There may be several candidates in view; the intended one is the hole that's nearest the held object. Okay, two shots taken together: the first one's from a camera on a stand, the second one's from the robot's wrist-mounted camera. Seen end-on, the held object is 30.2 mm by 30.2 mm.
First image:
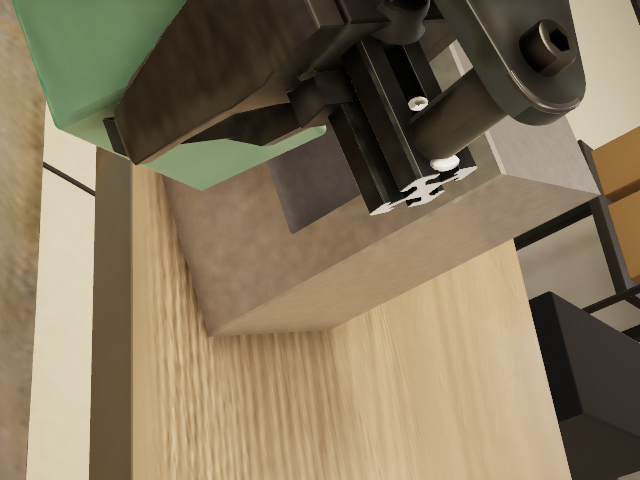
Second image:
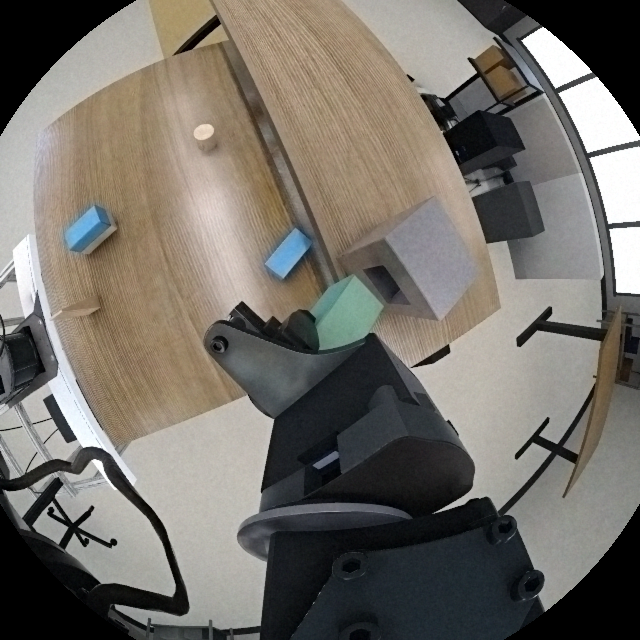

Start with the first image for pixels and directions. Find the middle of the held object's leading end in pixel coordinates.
[239, 99]
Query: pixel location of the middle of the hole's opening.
[321, 138]
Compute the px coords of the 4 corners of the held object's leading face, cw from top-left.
[153, 67], [277, 6], [329, 133], [201, 192]
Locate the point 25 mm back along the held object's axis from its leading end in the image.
[196, 66]
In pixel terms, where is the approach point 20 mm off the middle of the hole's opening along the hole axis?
[263, 126]
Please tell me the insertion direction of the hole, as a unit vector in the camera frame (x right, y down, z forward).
[0.60, 0.04, 0.80]
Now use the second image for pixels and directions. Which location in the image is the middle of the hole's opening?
[385, 286]
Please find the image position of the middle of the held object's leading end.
[355, 295]
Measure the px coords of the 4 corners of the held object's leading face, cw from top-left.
[328, 286], [354, 272], [385, 306], [357, 315]
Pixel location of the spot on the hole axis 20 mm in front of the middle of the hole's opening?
[365, 305]
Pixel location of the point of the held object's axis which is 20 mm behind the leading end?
[341, 317]
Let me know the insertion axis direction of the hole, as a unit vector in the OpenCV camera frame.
[0.74, -0.67, 0.12]
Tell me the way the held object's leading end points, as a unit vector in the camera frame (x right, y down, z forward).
[0.52, -0.72, 0.46]
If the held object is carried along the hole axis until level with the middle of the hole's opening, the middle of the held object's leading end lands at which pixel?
[376, 277]
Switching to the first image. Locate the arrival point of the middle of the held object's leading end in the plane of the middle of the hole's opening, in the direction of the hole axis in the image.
[299, 113]
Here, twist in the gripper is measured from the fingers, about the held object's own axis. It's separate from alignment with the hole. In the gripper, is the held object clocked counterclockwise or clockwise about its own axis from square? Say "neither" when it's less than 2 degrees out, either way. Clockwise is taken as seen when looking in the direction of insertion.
neither
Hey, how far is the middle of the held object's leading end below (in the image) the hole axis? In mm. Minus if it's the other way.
-4
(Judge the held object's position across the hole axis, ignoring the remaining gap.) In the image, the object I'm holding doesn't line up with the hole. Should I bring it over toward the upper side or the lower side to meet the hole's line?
lower
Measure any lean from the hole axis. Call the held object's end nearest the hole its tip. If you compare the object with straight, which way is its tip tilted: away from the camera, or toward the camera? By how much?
Away from the camera, 22 degrees
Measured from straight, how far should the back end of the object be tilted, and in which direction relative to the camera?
22°, away from the camera
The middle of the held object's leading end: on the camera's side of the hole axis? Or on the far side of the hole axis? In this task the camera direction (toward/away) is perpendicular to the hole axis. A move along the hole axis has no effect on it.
Far side
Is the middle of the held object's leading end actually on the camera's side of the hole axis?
No
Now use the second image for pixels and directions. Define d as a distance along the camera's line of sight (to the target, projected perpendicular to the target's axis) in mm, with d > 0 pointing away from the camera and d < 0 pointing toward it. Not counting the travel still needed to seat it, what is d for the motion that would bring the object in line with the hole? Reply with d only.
-1
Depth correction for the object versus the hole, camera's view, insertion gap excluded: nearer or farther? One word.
nearer
